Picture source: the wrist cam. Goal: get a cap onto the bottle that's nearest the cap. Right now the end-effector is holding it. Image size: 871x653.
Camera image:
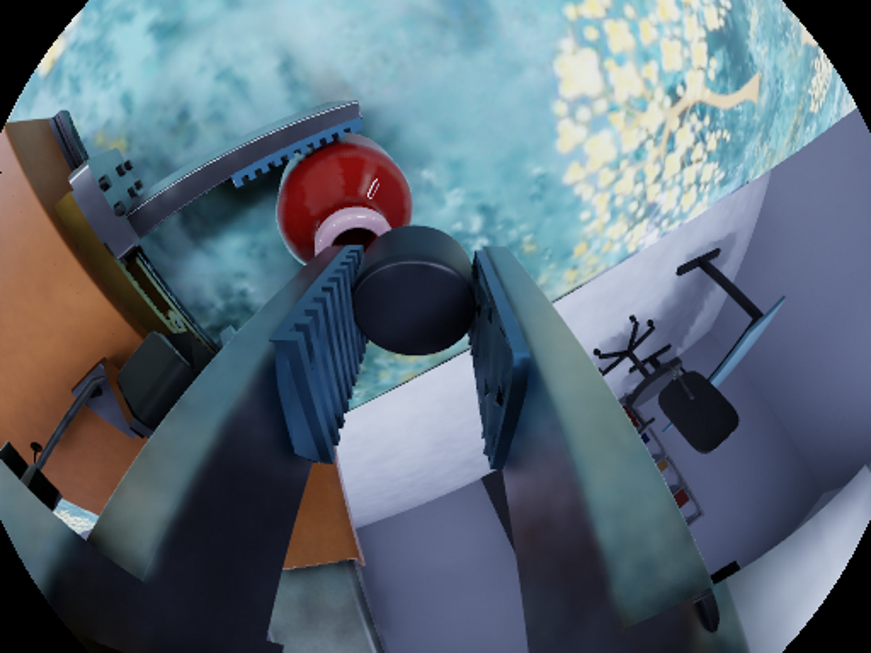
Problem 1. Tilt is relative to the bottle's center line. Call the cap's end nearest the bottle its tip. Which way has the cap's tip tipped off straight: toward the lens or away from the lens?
Away from the lens, by 9°.
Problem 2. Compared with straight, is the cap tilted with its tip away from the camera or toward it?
It's tilted with its tip away from the camera.
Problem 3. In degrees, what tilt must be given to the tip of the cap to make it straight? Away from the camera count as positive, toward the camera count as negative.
-9°
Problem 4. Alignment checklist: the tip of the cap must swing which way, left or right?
left
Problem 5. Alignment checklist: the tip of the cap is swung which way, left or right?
right
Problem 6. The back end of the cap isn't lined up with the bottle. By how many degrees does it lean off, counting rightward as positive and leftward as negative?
-18°
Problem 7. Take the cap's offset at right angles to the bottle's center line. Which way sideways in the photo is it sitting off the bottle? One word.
right
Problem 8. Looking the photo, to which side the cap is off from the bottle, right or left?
Right
